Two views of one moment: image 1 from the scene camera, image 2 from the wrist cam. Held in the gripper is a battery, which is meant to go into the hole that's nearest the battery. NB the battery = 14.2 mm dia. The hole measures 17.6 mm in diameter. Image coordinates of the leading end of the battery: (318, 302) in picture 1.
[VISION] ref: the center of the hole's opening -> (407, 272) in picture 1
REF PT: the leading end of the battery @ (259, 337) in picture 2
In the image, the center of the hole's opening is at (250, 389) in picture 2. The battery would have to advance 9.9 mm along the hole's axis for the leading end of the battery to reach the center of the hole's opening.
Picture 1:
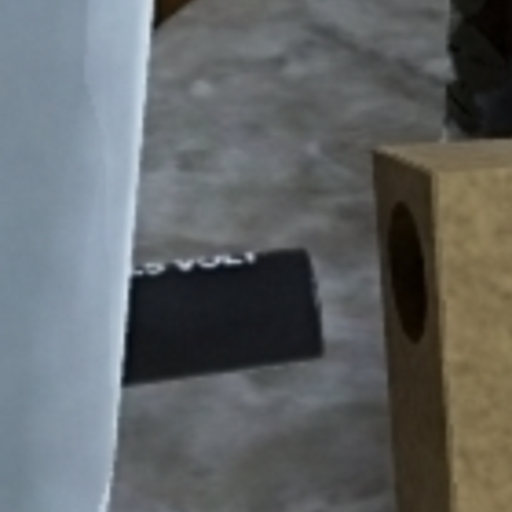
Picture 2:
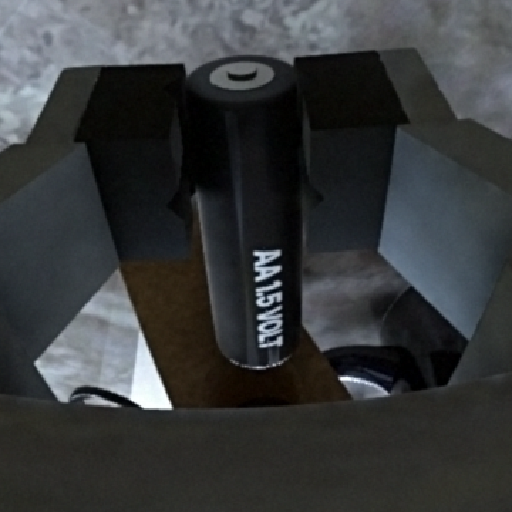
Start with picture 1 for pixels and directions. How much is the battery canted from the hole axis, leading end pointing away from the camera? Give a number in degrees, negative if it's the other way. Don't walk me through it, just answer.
-7

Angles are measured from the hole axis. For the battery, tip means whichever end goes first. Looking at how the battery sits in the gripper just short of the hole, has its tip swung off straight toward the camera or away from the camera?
Its tip has swung 7° toward the camera.

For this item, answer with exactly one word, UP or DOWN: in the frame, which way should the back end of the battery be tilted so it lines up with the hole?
UP

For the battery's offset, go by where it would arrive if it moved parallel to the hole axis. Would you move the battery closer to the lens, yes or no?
Yes

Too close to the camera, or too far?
Too far.
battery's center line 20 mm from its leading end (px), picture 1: (142, 325)
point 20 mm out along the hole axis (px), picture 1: (234, 289)
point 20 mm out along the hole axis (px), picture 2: (234, 332)
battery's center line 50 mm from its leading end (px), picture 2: (241, 71)
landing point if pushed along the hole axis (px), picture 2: (265, 364)
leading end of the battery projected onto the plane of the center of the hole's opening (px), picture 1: (399, 294)

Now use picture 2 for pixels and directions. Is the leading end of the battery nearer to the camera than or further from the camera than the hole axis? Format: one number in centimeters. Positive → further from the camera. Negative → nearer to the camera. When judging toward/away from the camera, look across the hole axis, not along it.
0.4
